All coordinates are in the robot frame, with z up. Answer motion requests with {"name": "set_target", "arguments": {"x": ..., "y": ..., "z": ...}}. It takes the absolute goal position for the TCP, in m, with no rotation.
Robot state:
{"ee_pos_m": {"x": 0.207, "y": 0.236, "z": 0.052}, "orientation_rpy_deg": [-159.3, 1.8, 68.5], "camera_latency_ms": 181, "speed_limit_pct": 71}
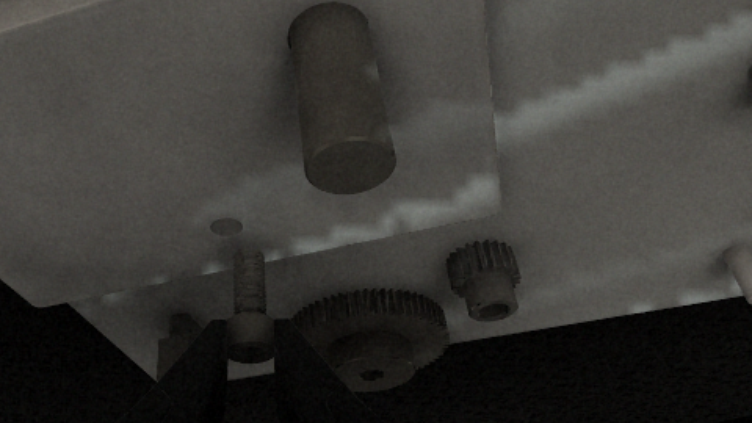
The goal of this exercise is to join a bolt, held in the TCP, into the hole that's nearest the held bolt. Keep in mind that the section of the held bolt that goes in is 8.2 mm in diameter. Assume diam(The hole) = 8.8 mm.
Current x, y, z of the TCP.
{"x": 0.207, "y": 0.236, "z": 0.052}
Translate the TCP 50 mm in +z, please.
{"name": "set_target", "arguments": {"x": 0.207, "y": 0.236, "z": 0.102}}
